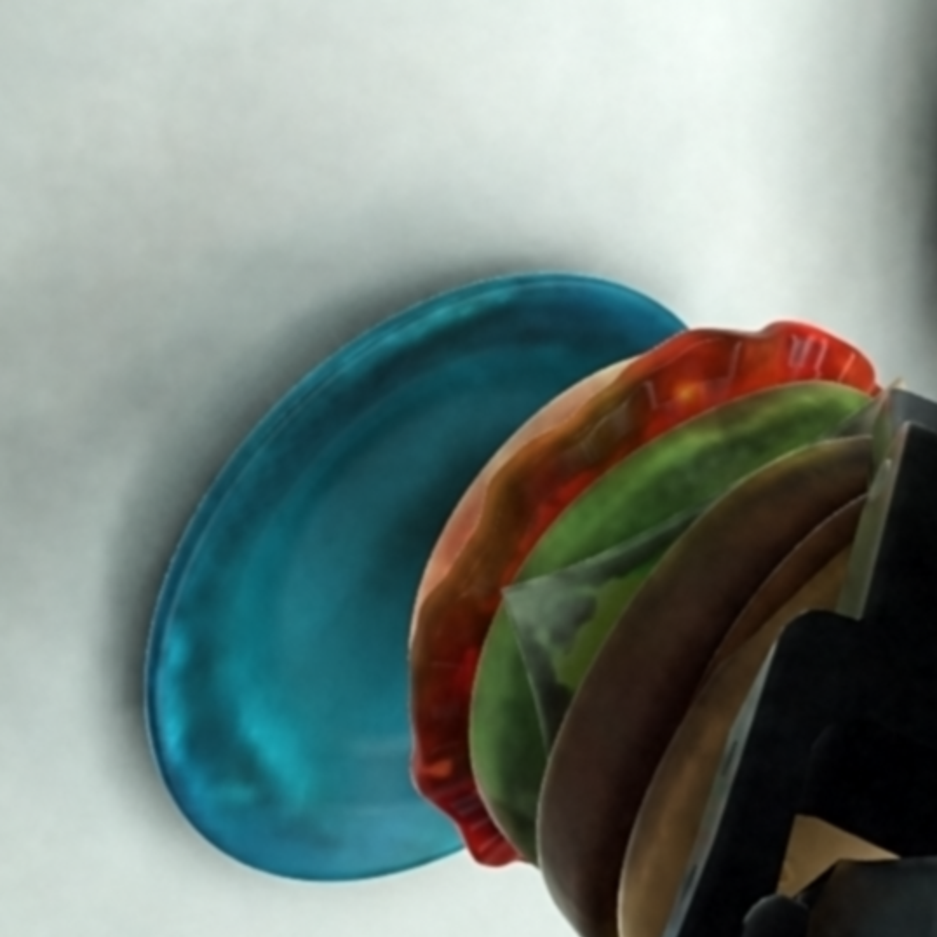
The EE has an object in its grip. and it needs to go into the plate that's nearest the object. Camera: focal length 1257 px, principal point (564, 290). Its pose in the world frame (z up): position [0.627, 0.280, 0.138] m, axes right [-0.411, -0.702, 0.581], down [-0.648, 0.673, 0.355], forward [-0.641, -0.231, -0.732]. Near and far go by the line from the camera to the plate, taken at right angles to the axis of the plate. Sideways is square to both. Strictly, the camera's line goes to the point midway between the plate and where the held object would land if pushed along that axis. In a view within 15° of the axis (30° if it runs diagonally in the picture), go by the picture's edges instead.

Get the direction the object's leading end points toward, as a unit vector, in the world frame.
[0.02, -0.02, -1.00]
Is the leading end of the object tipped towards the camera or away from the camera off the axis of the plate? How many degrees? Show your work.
If it were straight, the object would be seen about 51° from end-on
It's seen about 52° from end-on
Its rear end leans 52 - 51 = 1° away from the camera, so its leading end points towards the camera
Answer: towards, 1°
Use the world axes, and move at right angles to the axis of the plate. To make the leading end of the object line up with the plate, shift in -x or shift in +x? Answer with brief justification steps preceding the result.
Move down in the image ≈ 15.4 mm, along [-0.09, 1.00, 0.00]
Move away from the camera ≈ 5.5 mm, along [-1.00, -0.09, 0.00]
x: 15.4 × -0.09 + 5.5 × -1.0 = -6.9 mm
Answer: -x
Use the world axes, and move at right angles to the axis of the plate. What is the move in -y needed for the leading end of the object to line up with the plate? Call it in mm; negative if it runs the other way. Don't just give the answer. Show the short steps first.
Move down in the image ≈ 15.4 mm, along [-0.09, 1.00, 0.00]
Move away from the camera ≈ 5.5 mm, along [-1.00, -0.09, 0.00]
y: 15.4 × 1.0 + 5.5 × -0.09 = 14.9 mm
Answer: -14.9
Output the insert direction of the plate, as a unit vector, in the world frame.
[0.00, 0.00, -1.00]
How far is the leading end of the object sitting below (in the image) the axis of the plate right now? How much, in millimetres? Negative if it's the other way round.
-15.4
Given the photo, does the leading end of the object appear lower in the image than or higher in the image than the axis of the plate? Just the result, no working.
higher
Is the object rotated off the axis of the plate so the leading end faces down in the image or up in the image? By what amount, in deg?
up, 1°
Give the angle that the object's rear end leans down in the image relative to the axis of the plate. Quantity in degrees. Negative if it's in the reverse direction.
1
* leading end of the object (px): (607, 555)
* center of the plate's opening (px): (487, 594)
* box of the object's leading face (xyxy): [404, 346, 776, 748]
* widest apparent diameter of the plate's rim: 646 px
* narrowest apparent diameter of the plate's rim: 424 px
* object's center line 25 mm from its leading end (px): (730, 664)
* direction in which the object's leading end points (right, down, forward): [-0.58, -0.38, 0.72]
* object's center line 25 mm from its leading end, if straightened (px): (732, 660)
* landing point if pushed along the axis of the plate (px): (539, 498)
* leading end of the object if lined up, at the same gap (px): (551, 659)
